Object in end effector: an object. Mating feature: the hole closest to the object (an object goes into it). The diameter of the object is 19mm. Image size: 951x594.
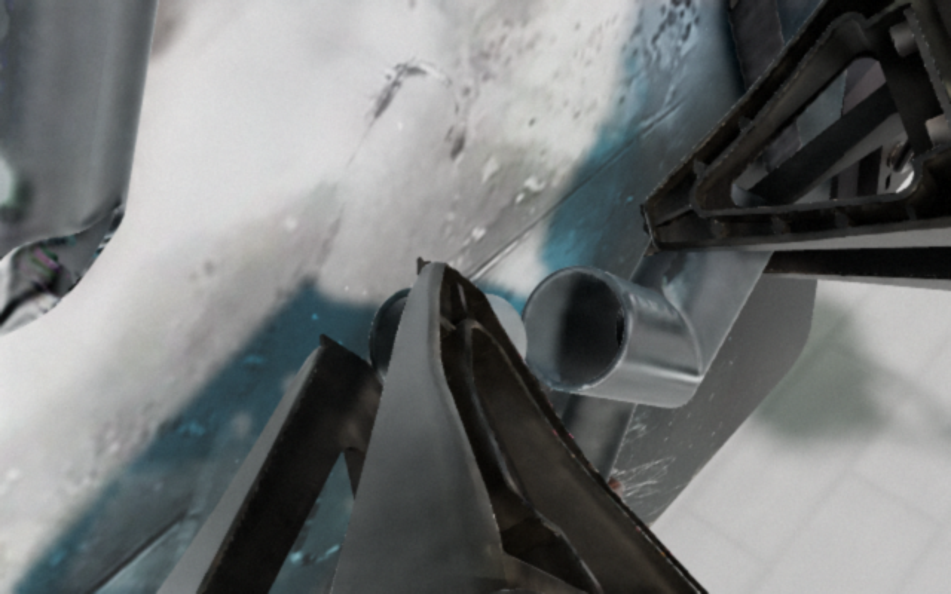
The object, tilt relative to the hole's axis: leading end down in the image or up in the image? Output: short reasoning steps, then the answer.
Leading end at (483, 344)
10 mm back along its center line: (456, 344)
If it were straight, that would be at (452, 337)
The difference has a component of 5.8 px down in the image
At about 5.59 px/mm, that's 5.8 / 5.59 = 1.0 mm
Its tail end leans asin(1.0 / 10) = 6° that way, so its leading end points up in the image
Final answer: Up

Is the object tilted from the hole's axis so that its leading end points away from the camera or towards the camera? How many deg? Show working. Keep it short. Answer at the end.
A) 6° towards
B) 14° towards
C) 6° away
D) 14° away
Leading end at (483, 344)
10 mm back along its center line: (456, 344)
If it were straight, that would be at (452, 337)
The difference has a component of 5.0 px towards the camera
At about 4.46 px/mm, that's 5.0 / 4.46 = 1.1 mm
Its tail end leans asin(1.1 / 10) = 6° that way, so its leading end points away from the camera
Final answer: C
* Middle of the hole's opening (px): (572, 327)
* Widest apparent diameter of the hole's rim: 112 px
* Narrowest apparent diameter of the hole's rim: 97 px
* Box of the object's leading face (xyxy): [441, 294, 528, 394]
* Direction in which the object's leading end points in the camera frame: [0.50, 0.04, 0.86]
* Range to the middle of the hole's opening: 19.7 cm
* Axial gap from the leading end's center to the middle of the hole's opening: 31.1 mm
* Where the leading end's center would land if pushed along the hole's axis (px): (565, 362)
